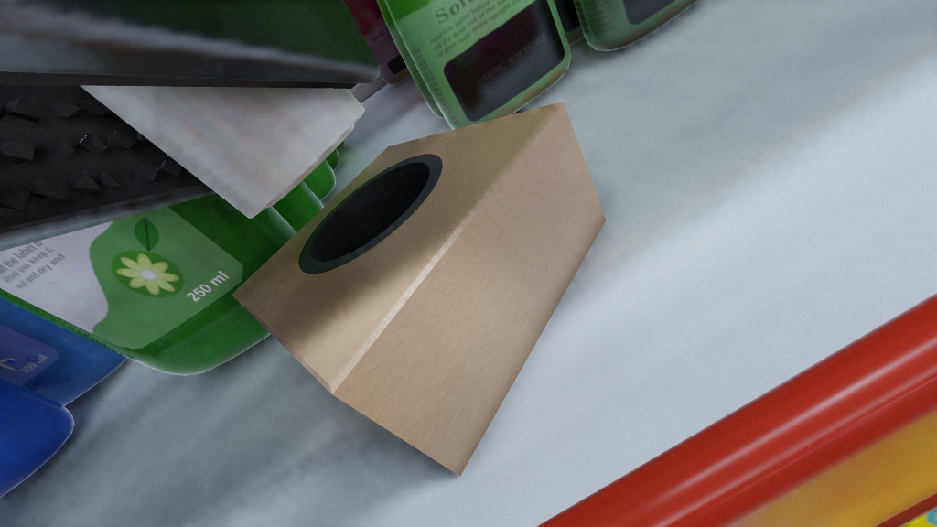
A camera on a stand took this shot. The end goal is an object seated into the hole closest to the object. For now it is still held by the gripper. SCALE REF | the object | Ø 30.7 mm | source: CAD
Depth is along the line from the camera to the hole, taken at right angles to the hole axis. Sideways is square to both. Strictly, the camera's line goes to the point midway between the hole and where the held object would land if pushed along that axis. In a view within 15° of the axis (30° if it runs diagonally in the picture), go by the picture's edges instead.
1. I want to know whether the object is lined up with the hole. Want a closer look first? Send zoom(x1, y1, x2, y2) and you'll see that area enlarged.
zoom(170, 60, 480, 370)
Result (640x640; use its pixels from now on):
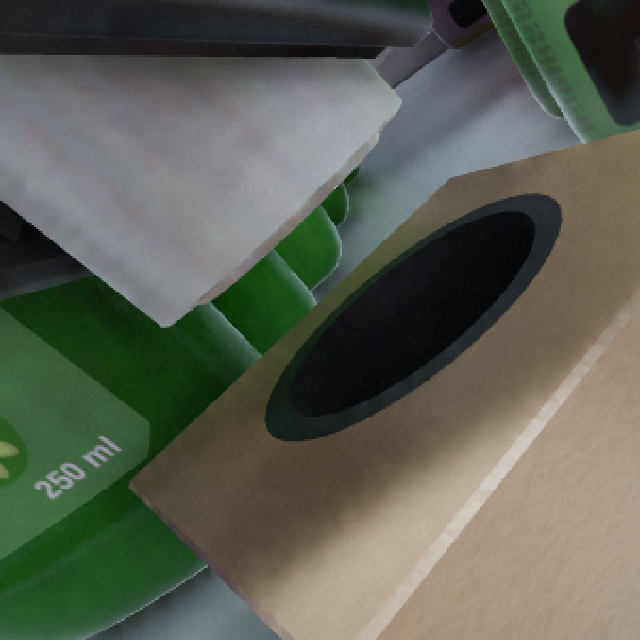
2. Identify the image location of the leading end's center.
x=292, y=218
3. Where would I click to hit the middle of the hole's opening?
x=409, y=305
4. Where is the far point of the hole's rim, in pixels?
x=381, y=276
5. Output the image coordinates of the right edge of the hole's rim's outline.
x=523, y=212
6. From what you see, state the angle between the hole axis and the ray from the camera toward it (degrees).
73
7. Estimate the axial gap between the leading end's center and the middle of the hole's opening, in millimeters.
14
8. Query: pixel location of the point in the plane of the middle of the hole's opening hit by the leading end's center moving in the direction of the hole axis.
x=387, y=323
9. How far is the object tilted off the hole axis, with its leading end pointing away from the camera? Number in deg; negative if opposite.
-5
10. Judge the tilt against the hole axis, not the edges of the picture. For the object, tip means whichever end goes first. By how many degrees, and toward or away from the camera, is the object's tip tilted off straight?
5 degrees, toward the camera.
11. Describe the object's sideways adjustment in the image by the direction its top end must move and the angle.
Right, 5°
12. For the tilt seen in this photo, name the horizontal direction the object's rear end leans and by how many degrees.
Left, 5°
